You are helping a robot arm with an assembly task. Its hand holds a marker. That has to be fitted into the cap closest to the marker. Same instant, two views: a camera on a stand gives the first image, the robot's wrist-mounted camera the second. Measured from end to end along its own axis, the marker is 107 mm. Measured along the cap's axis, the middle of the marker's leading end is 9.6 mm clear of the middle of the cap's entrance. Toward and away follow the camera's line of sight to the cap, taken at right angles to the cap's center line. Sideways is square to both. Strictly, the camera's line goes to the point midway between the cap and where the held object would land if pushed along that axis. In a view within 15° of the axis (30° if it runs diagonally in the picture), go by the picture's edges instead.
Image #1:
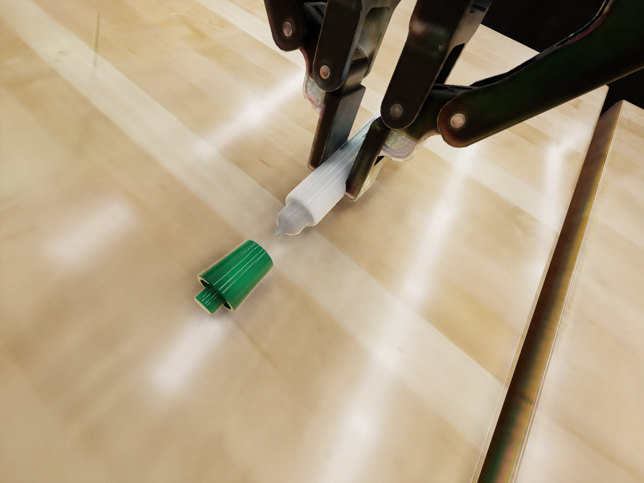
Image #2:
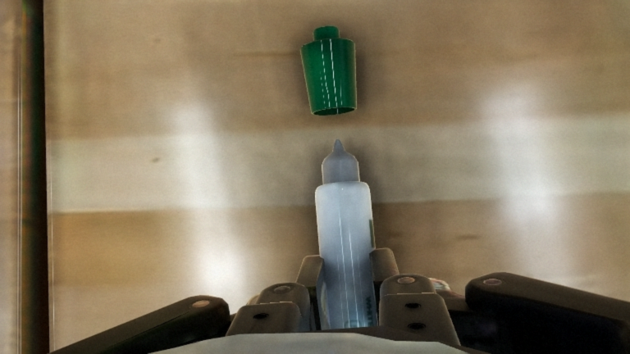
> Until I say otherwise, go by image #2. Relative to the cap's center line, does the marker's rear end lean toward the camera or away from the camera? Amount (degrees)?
Toward, 7 degrees
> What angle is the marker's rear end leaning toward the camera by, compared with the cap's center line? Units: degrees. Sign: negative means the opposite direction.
+7
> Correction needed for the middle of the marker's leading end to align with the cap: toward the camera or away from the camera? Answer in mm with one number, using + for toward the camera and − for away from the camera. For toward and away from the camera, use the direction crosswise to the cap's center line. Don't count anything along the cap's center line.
-1.7
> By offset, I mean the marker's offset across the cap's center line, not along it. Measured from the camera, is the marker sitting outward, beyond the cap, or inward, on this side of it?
Inward
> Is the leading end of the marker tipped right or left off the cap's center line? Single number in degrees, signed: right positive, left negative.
+1
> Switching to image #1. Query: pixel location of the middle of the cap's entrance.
(259,254)
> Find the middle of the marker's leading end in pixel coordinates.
(275,236)
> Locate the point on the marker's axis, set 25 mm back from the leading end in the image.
(313,198)
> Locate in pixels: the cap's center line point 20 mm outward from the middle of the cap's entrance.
(292,223)
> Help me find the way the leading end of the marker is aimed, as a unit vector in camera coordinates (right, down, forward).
[-0.61, 0.68, -0.41]
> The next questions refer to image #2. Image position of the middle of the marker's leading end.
(337,139)
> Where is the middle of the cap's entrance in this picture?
(334,111)
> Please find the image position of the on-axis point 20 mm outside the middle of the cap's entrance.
(340,171)
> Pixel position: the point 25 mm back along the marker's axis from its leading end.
(344,216)
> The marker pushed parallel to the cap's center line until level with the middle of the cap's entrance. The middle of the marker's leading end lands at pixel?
(334,110)
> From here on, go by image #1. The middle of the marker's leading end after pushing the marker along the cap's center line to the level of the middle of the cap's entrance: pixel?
(258,251)
